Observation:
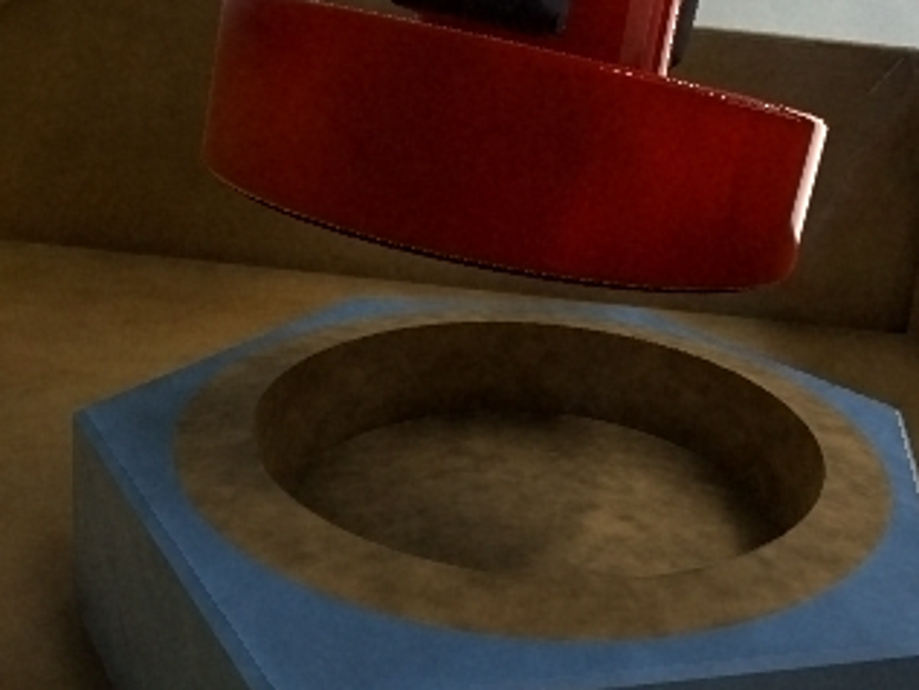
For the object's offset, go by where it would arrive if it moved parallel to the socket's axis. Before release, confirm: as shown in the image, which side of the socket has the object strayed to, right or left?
Left

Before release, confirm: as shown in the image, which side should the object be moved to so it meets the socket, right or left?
Right

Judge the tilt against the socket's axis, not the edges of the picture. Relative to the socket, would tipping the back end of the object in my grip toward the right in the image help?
No

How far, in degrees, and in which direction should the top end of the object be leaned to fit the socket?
5° to the left

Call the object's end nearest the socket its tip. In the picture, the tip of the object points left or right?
left
